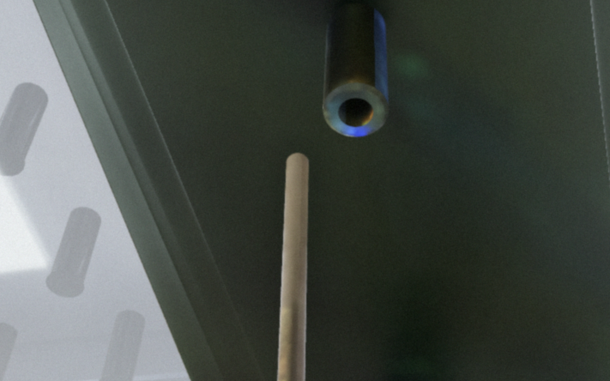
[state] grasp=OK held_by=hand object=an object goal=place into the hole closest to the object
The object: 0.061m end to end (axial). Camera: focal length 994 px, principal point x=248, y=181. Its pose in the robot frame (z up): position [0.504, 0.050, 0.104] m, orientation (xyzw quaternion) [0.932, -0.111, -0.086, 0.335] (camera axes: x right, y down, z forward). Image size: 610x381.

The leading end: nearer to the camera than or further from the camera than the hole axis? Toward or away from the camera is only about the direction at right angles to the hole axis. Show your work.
Leading end at x=297, y=159, hole at x=355, y=112
Gap along the axis ≈ 14.0 mm
Pushed straight in, it lands at x=304, y=72
Its miss has a component of 38.3 px nearer to the camera
Scale that way ≈ 8.04 px/mm
Offset = 38.3 / 8.04 = 4.8 mm
Final answer: Nearer

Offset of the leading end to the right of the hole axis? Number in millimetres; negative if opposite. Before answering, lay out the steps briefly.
Leading end at x=297, y=159, hole at x=355, y=112
Gap along the axis ≈ 14.0 mm
Pushed straight in, it lands at x=304, y=72
Its miss has a component of 52.9 px to the left
Scale that way ≈ 9.81 px/mm
Offset = 52.9 / 9.81 = 5.4 mm
Final answer: -5.4

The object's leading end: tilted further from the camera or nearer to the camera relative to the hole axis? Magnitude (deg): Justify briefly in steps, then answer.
If it were straight, the object would be seen about 39° from end-on
It's seen about 42° from end-on
Its back end leans 42 - 39 = 3° further from the camera, so its leading end points nearer to the camera
Final answer: Nearer, 3°

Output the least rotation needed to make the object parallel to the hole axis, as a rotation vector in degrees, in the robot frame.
[-3, -1, 0]

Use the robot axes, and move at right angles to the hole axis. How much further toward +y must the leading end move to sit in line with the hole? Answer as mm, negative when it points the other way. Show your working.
Move to the right ≈ 5.4 mm, along [0.97, -0.25, 0.00]
Move further from the camera ≈ 4.8 mm, along [-0.25, -0.97, 0.00]
y: 5.4 × -0.25 + 4.8 × -0.97 = -6.0 mm
Final answer: -6.0

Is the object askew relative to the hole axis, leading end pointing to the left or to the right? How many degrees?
Left, 2°

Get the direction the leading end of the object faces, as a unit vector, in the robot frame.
[-0.01, 0.06, -1.00]
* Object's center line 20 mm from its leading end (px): x=292, y=337
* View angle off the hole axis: 36°
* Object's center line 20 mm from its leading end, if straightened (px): x=284, y=327
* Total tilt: 4°
